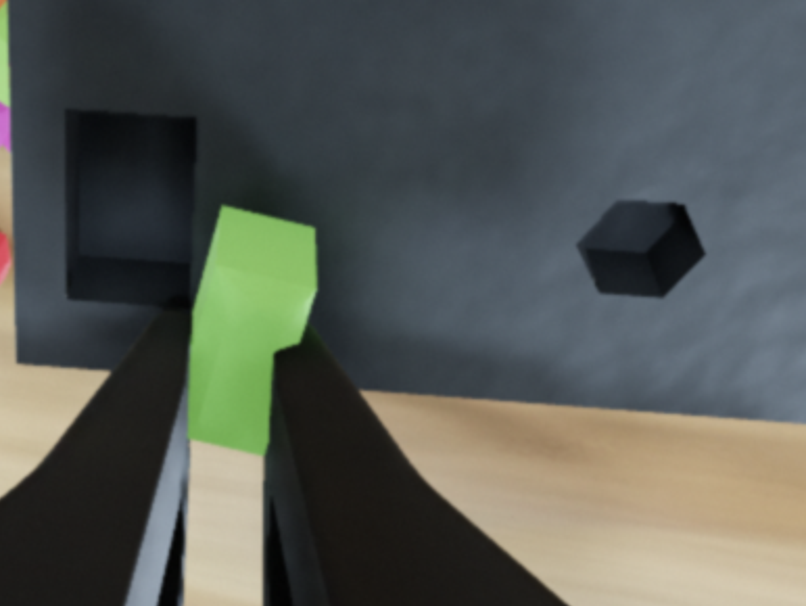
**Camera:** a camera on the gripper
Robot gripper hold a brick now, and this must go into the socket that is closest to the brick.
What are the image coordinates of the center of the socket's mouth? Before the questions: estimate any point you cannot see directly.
(129, 212)
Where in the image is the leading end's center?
(245, 297)
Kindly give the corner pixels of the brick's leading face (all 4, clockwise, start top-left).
(222, 205), (315, 227), (266, 385), (178, 364)
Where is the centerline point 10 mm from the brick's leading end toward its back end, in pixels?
(240, 366)
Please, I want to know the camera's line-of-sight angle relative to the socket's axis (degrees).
33
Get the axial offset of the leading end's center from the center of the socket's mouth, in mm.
3
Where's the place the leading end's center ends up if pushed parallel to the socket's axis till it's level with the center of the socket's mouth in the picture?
(246, 278)
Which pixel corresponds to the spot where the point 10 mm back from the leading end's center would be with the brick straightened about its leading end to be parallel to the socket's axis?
(238, 373)
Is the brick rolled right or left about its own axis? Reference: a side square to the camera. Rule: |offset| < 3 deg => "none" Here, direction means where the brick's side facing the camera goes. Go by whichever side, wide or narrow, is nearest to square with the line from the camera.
right
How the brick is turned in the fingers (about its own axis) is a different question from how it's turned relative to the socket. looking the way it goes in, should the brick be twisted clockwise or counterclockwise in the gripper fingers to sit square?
counterclockwise
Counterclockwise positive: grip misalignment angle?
-12°
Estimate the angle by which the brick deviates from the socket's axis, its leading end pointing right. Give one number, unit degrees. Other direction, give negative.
0
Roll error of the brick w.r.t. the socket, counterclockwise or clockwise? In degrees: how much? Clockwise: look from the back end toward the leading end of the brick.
11 deg clockwise
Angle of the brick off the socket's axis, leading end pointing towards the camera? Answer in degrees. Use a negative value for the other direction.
-4
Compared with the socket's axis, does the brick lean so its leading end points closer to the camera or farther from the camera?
farther
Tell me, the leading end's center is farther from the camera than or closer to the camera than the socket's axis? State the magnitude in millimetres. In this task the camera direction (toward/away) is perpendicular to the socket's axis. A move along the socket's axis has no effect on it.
5 mm farther
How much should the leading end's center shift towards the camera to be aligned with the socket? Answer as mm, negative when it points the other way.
5
